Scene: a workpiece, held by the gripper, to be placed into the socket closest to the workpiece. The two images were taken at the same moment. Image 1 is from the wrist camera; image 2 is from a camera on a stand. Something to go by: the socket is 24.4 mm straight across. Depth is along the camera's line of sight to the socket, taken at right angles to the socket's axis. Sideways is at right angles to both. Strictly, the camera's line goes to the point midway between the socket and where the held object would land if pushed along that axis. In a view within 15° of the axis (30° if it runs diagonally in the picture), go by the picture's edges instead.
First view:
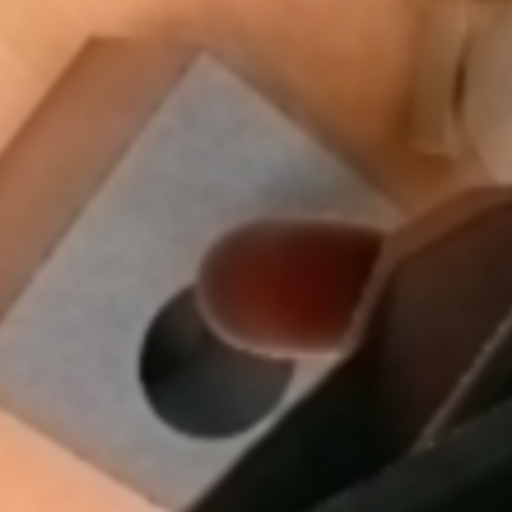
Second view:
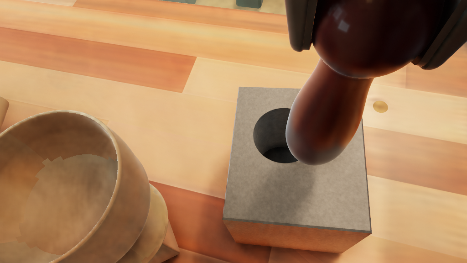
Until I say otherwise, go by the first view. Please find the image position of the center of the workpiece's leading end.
[250, 285]
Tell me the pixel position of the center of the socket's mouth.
[219, 359]
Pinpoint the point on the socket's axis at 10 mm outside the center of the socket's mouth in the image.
[246, 372]
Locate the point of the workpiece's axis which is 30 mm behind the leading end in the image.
[360, 288]
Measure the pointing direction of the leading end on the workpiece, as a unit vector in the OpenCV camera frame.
[-0.60, 0.01, 0.80]
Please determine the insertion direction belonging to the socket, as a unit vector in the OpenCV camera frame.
[-0.54, -0.12, 0.83]
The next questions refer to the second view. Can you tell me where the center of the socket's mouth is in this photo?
[284, 134]
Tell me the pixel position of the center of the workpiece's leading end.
[312, 141]
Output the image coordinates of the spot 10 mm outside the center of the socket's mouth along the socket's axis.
[285, 121]
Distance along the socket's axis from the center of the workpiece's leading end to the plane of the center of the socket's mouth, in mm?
15.0 mm
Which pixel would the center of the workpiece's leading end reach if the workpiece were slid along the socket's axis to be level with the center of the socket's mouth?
[308, 158]
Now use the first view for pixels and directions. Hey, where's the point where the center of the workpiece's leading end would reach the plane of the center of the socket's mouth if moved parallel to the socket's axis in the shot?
[210, 269]
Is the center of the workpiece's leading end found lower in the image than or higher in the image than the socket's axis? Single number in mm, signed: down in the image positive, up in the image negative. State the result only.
-11.3
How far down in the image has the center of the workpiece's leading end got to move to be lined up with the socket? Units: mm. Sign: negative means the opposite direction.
11.3
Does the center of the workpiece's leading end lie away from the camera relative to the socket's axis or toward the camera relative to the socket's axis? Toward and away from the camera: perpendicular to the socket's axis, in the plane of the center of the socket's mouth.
toward
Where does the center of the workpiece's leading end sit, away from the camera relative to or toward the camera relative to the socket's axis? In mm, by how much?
toward, 7.4 mm
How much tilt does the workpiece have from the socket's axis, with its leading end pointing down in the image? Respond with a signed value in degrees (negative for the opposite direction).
9
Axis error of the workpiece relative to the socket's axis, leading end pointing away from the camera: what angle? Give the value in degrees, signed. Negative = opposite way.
0
